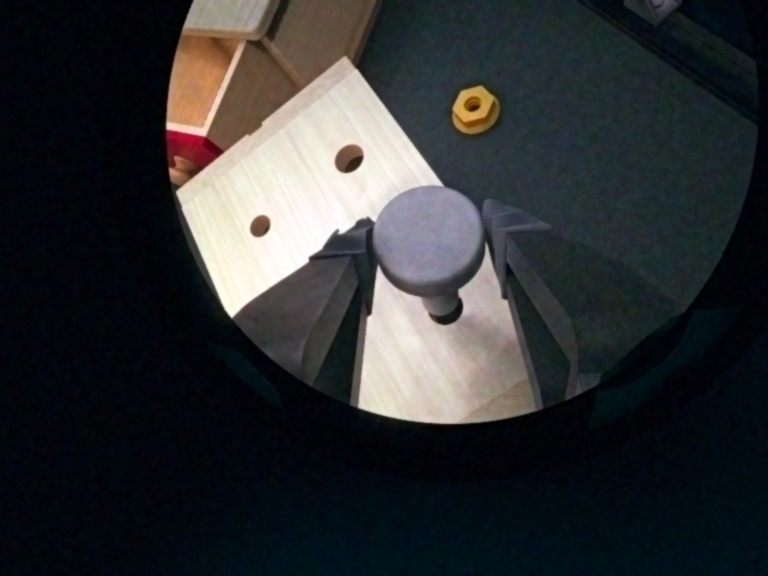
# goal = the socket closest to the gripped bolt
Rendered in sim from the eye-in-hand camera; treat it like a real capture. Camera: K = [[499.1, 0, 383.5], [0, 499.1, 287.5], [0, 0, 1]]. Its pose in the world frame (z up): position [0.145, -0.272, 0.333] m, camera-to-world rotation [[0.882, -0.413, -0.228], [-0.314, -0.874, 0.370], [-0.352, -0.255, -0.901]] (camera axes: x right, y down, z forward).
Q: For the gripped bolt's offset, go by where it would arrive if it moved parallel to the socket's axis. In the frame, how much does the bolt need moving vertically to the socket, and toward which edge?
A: 1.1 mm, toward the top edge
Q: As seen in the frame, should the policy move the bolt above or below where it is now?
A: Above
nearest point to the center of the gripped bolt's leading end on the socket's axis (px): (433, 296)
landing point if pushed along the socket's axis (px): (451, 309)
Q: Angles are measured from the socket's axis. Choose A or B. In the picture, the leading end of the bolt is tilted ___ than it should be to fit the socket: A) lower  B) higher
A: A
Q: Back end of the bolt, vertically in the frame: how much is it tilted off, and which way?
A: 7°, up
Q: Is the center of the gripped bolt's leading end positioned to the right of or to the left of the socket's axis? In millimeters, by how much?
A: 2.7 mm right
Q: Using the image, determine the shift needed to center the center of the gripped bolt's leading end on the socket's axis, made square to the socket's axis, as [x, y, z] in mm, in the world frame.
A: [-2.1, 2.0, 0.0]
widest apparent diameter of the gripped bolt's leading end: 37 px
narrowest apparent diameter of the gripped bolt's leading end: 34 px
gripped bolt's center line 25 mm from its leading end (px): (435, 273)
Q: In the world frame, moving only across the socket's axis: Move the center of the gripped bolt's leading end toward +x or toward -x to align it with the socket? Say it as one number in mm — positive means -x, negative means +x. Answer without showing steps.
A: 2.1
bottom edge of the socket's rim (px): (445, 325)
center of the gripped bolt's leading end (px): (440, 298)
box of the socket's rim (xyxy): [427, 289, 463, 324]
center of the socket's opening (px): (445, 307)
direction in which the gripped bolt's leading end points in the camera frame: [0.17, 0.38, 0.91]
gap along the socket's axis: 19.1 mm
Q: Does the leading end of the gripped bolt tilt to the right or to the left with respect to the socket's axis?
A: left
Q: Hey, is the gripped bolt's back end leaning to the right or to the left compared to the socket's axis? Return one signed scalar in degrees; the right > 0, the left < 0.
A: 11
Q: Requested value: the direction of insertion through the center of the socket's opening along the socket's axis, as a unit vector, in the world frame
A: [0.00, 0.00, -1.00]
